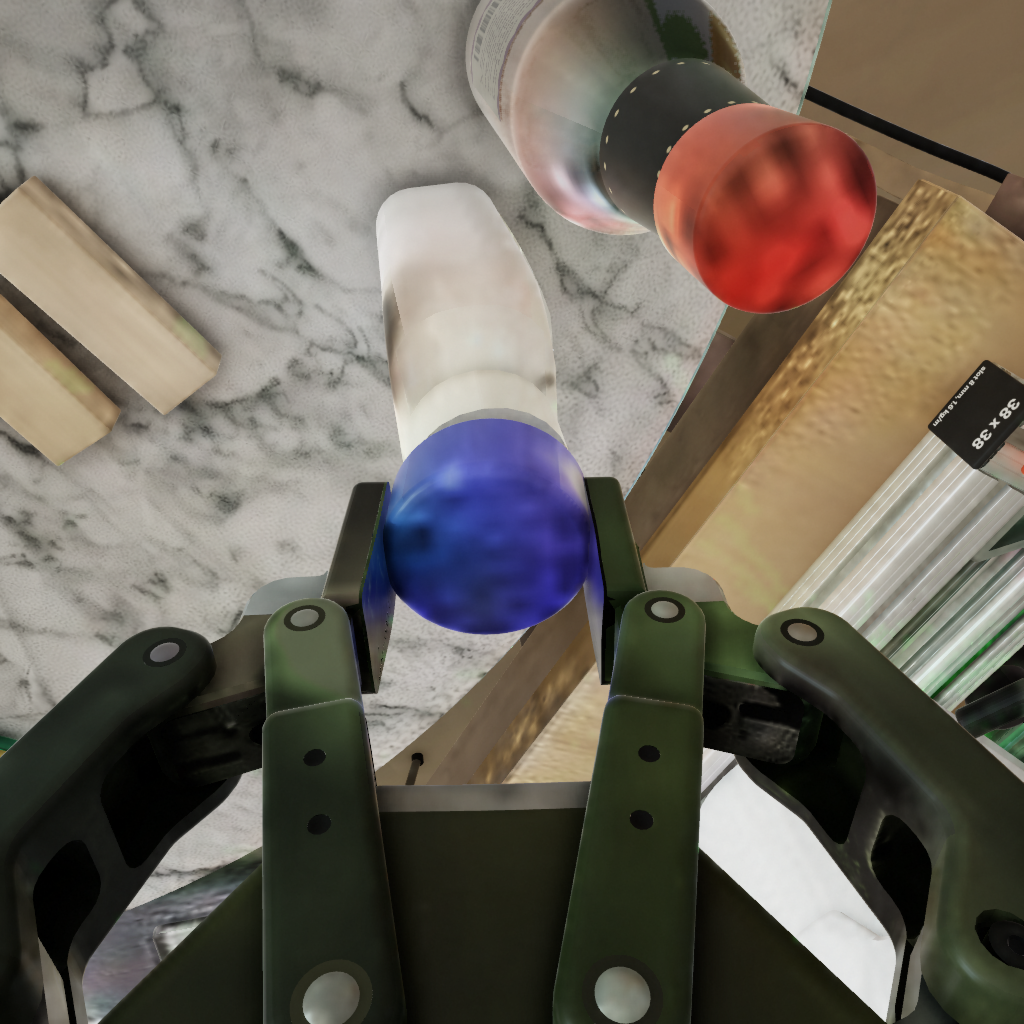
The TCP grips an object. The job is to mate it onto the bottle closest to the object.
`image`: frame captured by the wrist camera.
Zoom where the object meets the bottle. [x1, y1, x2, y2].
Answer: [280, 320, 610, 650]
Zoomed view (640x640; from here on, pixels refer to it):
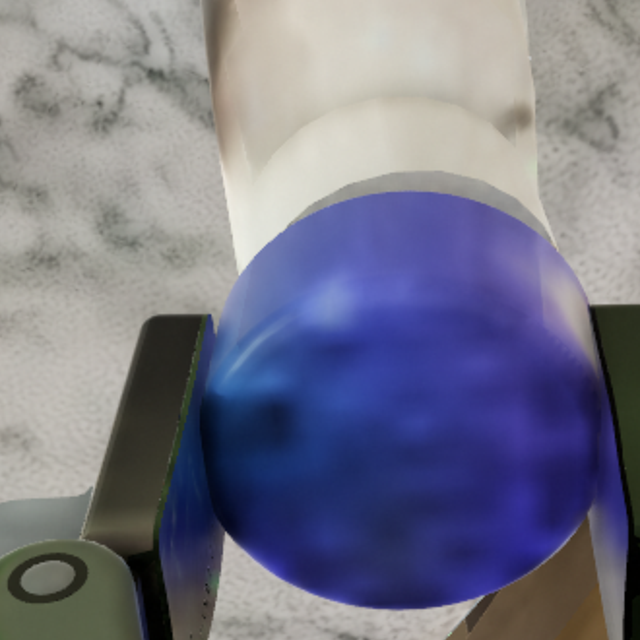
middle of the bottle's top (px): [406, 317]
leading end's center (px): [406, 359]
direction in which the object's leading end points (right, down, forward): [-0.02, -0.59, 0.81]
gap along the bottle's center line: 12.3 mm
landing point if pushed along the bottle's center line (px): [391, 294]
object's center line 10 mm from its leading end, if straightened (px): [419, 417]
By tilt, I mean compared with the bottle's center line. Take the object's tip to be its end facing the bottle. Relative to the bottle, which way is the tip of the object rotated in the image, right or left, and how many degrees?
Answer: Right, 8 degrees
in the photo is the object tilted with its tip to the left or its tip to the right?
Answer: right
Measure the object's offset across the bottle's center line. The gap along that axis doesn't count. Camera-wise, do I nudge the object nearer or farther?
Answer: farther
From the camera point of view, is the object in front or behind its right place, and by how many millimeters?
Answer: In front, 3.3 mm
